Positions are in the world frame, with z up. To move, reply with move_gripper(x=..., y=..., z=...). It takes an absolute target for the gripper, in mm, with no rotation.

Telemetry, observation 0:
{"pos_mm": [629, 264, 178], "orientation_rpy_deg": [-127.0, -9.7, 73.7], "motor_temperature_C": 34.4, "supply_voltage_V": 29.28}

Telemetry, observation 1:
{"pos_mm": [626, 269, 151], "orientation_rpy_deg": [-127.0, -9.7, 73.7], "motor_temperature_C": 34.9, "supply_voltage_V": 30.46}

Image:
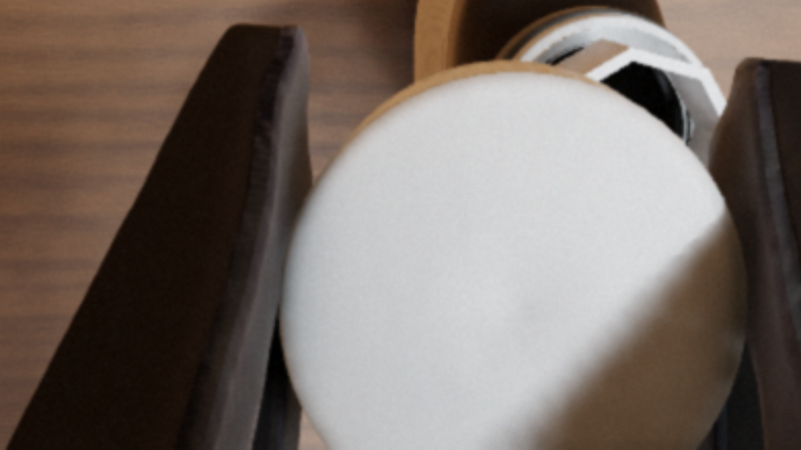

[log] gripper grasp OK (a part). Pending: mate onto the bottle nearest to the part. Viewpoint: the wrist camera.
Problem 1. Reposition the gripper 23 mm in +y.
move_gripper(x=626, y=292, z=151)
